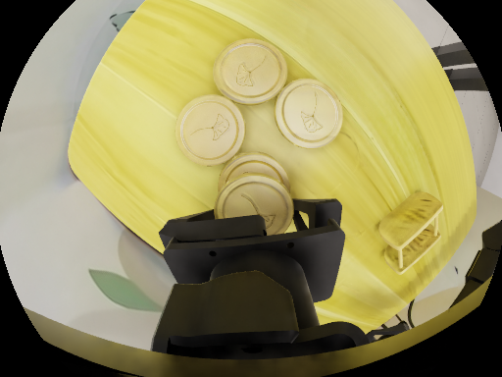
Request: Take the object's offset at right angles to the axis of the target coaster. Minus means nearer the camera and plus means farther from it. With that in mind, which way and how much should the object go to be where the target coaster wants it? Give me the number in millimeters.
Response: -15 mm
